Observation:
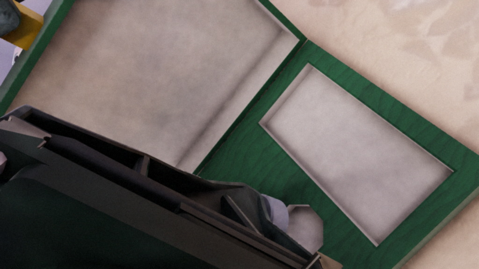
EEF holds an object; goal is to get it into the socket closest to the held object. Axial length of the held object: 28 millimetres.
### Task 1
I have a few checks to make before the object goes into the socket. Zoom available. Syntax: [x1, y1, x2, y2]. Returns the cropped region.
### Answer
[210, 139, 340, 269]
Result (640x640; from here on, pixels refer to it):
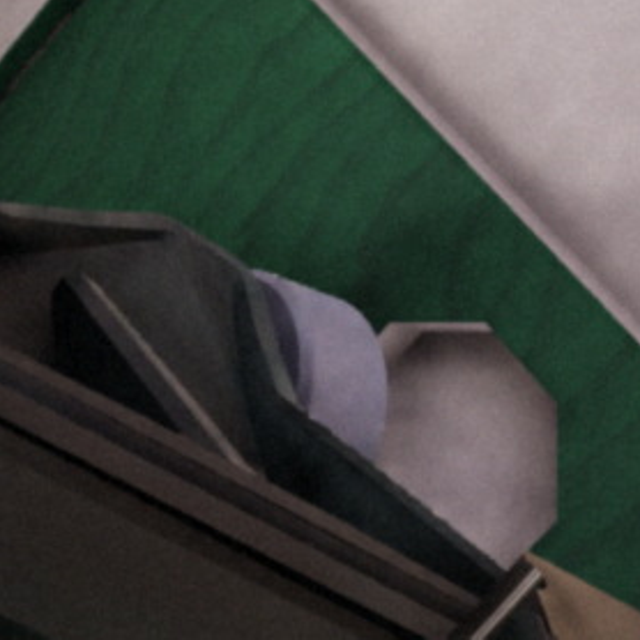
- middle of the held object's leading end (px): [305, 415]
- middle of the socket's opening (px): [429, 455]
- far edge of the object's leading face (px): [228, 408]
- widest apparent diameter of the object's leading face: 245 px
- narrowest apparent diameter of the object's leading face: 161 px
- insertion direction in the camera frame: [0.59, 0.27, 0.76]
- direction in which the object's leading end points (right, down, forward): [0.77, 0.36, 0.53]
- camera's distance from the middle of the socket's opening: 20.4 cm
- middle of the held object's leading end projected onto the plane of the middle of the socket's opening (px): [359, 423]
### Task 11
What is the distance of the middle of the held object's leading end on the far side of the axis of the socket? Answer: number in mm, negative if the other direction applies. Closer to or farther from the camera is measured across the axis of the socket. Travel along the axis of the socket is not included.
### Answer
+9.2
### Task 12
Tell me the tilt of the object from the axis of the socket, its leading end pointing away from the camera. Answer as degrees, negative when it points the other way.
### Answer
-16
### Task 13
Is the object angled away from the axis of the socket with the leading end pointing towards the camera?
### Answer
yes
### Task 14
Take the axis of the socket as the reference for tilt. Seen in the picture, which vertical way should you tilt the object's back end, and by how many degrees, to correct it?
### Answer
Down, 7°
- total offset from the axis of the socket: 9.5 mm
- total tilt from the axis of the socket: 17 degrees
